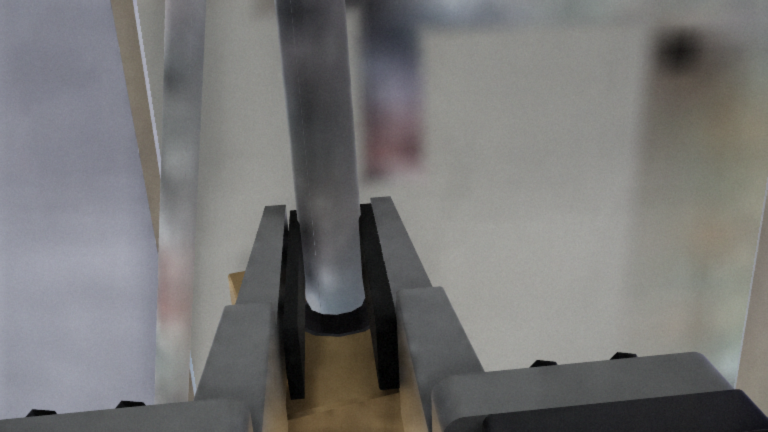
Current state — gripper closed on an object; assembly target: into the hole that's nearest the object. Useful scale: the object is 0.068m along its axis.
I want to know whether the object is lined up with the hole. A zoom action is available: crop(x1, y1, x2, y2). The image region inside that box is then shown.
crop(200, 100, 510, 410)
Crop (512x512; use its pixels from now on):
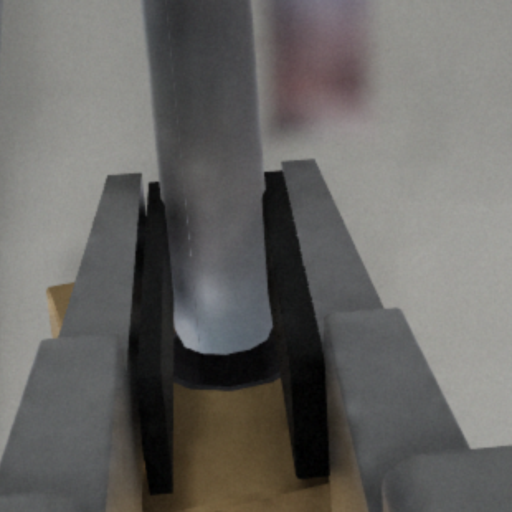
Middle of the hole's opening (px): (230, 351)
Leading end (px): (225, 336)
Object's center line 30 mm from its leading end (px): (204, 95)
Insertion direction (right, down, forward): [0.05, 0.94, 0.34]
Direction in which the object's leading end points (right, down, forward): [0.06, 0.94, 0.34]

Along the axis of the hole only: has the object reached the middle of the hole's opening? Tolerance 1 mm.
Yes
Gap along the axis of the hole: 0.2 mm
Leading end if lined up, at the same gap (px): (230, 350)
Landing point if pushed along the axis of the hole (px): (226, 337)
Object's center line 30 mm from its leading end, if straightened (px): (206, 94)

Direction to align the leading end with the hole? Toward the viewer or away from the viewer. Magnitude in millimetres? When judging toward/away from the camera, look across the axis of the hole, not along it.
Toward, 3.7 mm

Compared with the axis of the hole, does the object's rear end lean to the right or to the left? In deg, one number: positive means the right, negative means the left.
-0.4
